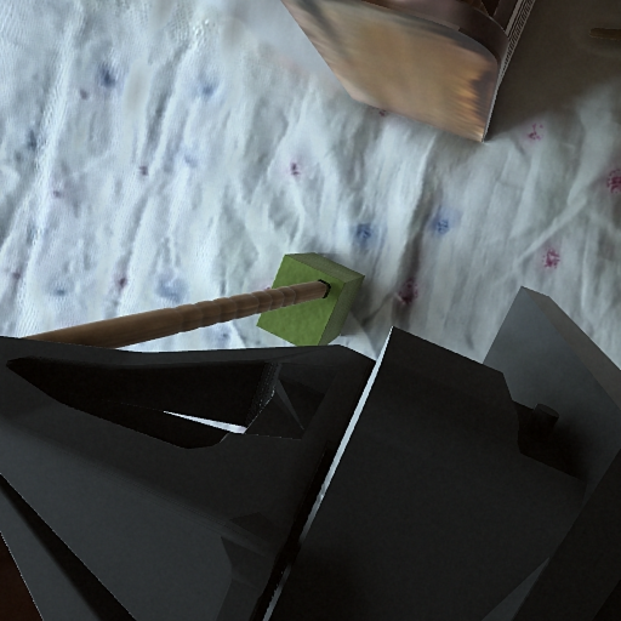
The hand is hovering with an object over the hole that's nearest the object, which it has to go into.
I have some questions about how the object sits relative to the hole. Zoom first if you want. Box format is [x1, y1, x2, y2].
[250, 210, 380, 340]
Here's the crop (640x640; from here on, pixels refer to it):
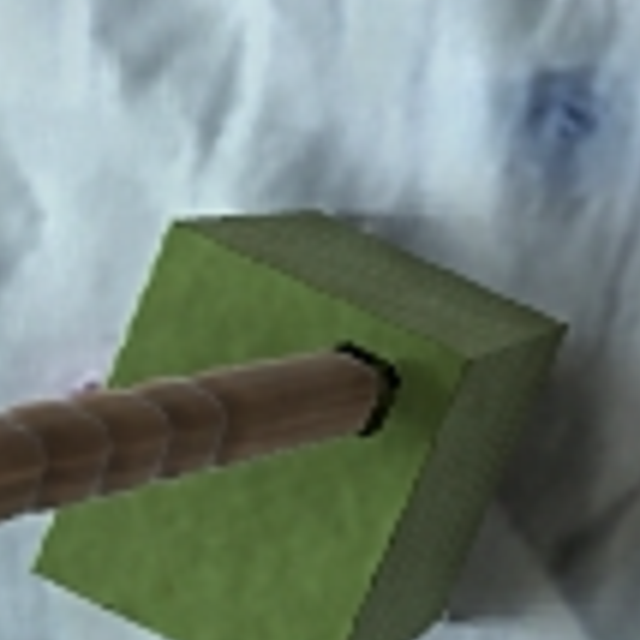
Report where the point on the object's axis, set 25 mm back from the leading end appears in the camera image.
[210, 420]
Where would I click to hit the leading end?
[343, 391]
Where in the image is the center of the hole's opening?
[354, 390]
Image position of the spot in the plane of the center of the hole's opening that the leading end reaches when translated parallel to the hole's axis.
[352, 388]
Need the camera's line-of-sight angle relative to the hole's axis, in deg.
15
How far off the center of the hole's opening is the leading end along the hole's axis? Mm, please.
3.4 mm
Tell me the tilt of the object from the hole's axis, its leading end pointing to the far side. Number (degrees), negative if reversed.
-11
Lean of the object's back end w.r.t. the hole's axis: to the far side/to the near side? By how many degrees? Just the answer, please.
11° to the far side
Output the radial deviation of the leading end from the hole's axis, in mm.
0.2
